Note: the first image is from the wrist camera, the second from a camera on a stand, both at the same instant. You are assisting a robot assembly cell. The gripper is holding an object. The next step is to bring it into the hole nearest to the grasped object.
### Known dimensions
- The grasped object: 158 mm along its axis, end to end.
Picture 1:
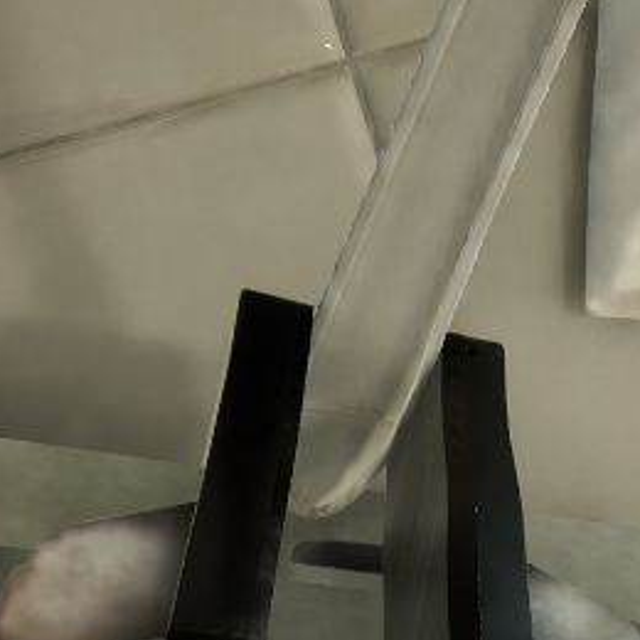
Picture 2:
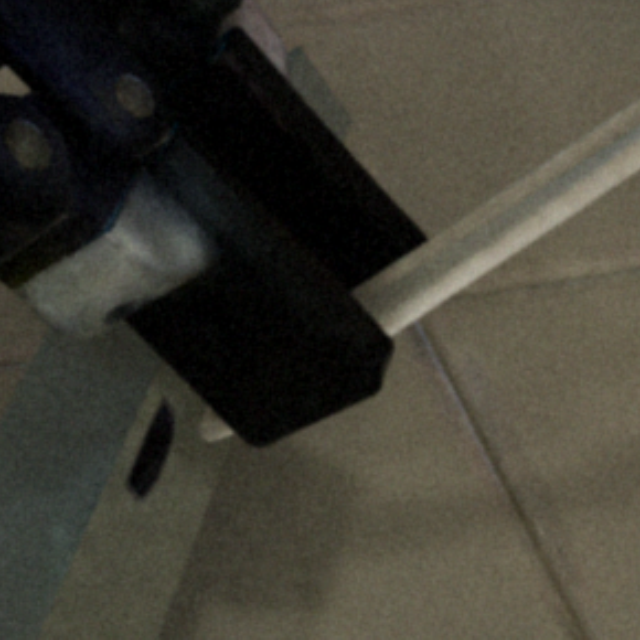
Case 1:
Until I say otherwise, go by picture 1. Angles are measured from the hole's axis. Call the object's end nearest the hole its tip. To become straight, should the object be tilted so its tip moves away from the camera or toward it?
It should be tilted so its tip moves toward the camera.
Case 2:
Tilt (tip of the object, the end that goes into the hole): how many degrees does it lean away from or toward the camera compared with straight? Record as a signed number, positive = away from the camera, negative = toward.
13.9°
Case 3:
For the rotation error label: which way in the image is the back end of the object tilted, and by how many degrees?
Right, 3.2°
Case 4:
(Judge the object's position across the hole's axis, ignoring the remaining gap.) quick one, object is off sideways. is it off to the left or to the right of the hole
to the left
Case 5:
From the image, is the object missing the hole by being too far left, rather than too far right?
Yes
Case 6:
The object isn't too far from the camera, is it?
Yes, it is.
